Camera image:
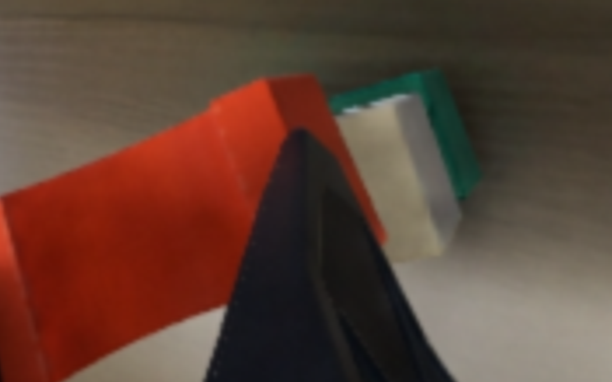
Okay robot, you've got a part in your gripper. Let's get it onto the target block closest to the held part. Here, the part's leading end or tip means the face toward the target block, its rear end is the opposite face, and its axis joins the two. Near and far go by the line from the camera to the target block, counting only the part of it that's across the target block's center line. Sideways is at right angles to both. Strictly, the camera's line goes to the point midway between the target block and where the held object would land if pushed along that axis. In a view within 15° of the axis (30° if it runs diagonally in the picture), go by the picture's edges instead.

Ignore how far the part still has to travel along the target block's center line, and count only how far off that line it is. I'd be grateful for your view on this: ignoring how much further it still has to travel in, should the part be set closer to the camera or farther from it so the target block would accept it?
closer
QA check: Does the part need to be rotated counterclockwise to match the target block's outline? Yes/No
No
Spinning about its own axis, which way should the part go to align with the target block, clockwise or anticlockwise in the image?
It should go clockwise.
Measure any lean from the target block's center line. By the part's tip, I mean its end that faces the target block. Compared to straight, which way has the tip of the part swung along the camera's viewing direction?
Away from the camera
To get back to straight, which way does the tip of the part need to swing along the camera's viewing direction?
Toward the camera
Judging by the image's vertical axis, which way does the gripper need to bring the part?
Down
